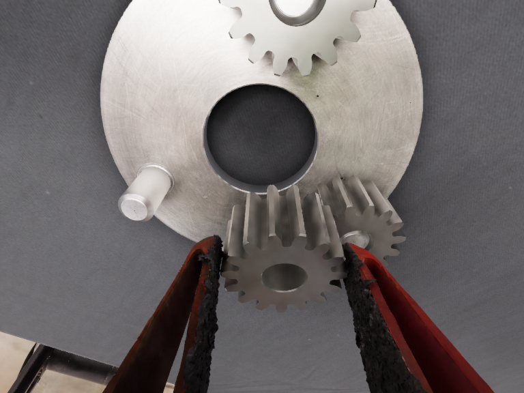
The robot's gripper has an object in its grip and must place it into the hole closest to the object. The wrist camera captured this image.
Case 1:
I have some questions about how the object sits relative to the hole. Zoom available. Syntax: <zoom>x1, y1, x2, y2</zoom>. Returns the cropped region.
<zoom>180, 0, 490, 310</zoom>
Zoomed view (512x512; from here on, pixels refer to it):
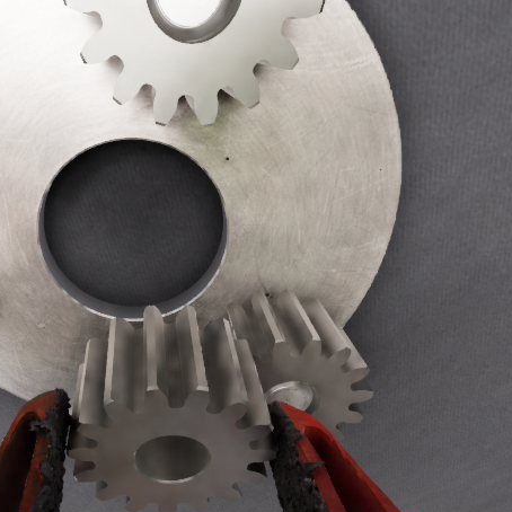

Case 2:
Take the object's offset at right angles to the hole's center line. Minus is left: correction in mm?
-8 mm

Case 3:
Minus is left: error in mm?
8 mm

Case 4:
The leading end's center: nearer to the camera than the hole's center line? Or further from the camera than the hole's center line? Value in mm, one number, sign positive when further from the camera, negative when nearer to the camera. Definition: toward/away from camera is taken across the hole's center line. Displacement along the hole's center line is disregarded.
+24

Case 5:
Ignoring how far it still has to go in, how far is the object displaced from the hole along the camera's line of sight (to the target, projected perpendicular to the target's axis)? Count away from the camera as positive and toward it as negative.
+24 mm

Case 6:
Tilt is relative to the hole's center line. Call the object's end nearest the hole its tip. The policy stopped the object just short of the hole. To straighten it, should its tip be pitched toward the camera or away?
Its tip should be pitched away from the camera.

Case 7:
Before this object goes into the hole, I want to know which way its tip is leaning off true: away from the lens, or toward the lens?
Toward the lens

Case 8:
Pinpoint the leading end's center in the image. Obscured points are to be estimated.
x=166, y=374

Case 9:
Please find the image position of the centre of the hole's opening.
x=132, y=239

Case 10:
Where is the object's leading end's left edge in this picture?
x=79, y=375

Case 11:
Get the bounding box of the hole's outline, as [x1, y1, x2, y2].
[38, 140, 227, 319]

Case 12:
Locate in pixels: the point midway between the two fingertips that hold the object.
x=167, y=420

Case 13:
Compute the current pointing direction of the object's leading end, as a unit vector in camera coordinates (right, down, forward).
[0.01, -0.61, 0.79]

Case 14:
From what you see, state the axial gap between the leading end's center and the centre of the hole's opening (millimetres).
28 mm

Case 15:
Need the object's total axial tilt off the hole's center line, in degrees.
5 degrees
